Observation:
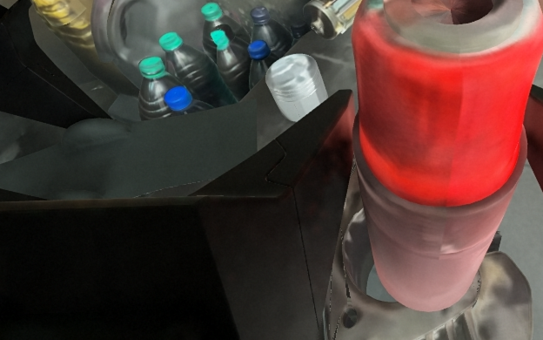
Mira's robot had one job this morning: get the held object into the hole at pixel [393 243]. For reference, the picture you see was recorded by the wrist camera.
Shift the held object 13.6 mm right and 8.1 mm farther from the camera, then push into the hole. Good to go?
No. That move goes the wrong way. Tilt the held object's upper end 5° left, pivoting on its bottom. Move the held object 13.6 mm left and 8.1 mm farther from the camera. Then guide it straight in.
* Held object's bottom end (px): [424, 251]
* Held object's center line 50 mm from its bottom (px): [429, 203]
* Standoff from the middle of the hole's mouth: 4.2 mm
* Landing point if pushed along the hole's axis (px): [424, 254]
